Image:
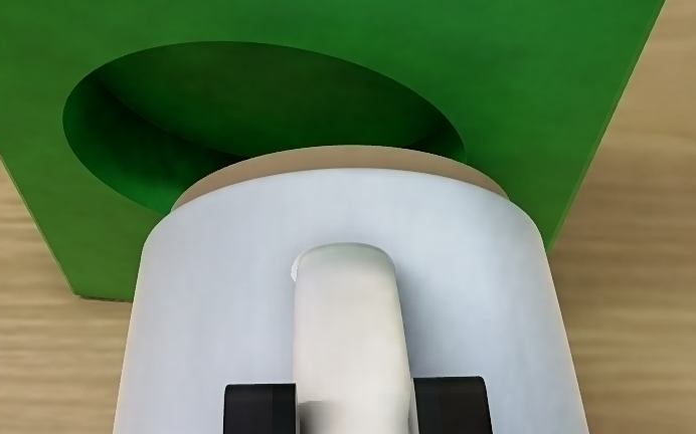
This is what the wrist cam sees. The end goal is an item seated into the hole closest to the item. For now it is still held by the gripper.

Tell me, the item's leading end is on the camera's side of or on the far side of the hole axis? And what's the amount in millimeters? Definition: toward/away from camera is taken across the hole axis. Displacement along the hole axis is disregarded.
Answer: 5 mm to the far side
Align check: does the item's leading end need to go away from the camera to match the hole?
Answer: No
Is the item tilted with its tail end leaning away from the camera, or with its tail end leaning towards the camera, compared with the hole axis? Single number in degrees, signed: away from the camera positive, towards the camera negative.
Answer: -1
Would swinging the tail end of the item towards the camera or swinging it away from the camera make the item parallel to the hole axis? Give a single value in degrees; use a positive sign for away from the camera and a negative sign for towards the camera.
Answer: 1
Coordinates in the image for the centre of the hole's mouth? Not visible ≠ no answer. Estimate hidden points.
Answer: (263, 156)
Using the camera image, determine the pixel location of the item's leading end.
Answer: (339, 226)
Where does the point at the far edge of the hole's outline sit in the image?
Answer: (259, 238)
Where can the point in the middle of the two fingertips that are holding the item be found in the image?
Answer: (354, 420)
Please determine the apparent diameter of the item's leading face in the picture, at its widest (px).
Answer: 344
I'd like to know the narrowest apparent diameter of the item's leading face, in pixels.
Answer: 147
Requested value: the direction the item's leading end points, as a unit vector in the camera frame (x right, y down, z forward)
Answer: [-0.01, -0.86, 0.51]
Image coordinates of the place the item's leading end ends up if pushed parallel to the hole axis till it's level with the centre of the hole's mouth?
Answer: (344, 176)
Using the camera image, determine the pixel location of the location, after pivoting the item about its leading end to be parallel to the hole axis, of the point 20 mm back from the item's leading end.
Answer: (330, 319)
